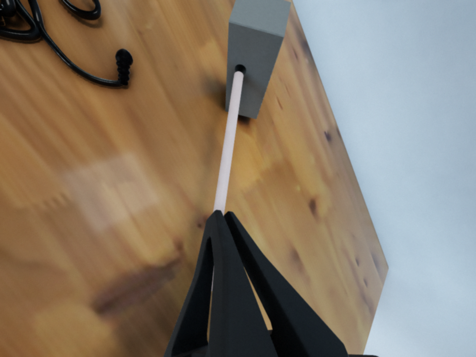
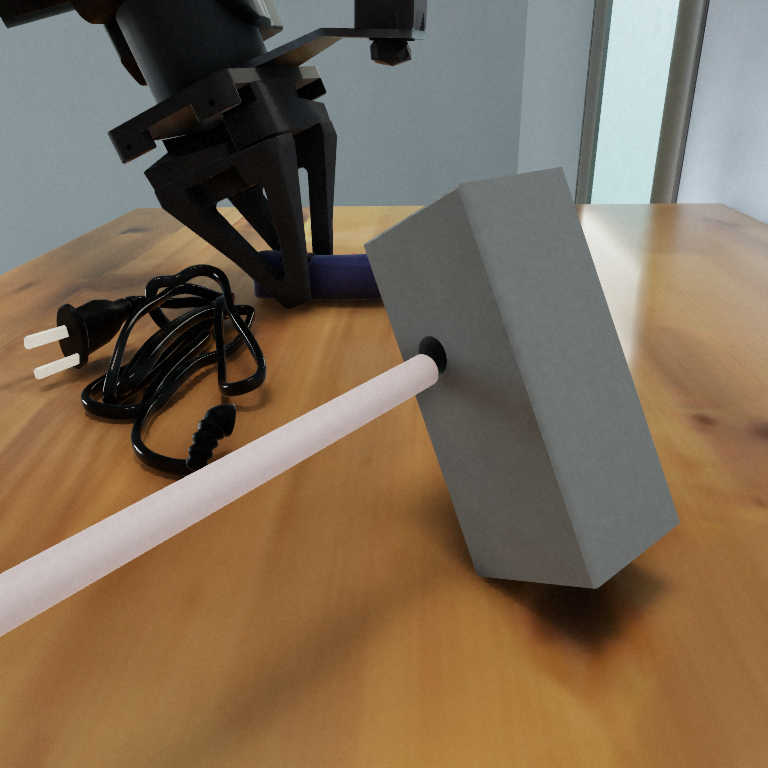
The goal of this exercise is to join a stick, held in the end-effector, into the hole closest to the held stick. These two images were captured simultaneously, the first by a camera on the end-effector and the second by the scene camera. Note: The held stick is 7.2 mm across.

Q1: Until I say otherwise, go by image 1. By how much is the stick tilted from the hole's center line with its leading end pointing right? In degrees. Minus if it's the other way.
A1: -6.4
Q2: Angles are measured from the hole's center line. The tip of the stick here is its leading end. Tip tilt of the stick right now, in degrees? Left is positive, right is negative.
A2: +6.4°
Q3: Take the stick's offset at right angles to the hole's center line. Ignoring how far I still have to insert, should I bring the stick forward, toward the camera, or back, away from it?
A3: I should bring it forward.
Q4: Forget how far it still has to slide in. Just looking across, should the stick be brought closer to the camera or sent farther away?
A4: closer
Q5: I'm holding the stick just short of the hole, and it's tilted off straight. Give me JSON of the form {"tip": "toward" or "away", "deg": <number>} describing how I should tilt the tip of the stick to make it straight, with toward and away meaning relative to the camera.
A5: {"tip": "away", "deg": 5.0}
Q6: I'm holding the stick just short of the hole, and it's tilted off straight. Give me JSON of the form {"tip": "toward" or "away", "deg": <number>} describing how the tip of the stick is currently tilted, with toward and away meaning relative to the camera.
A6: {"tip": "toward", "deg": 5.0}
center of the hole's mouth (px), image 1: [240, 69]
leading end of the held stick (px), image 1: [238, 74]
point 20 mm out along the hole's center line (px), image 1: [234, 90]
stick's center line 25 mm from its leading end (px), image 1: [234, 103]
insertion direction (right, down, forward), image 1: [0.22, -0.93, 0.28]
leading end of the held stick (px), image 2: [426, 369]
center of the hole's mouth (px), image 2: [432, 355]
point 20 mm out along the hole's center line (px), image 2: [360, 382]
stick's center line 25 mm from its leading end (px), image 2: [344, 414]
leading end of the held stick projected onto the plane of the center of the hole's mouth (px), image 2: [434, 366]
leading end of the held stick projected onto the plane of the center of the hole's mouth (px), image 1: [239, 72]
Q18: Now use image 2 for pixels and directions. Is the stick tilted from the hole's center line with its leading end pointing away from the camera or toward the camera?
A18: away
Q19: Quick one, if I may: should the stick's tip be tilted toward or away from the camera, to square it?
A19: Toward
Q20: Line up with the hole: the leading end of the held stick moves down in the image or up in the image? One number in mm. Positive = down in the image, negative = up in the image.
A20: -2.3
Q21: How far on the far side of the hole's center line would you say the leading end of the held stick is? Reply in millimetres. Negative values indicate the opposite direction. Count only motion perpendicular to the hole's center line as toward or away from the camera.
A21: +0.6
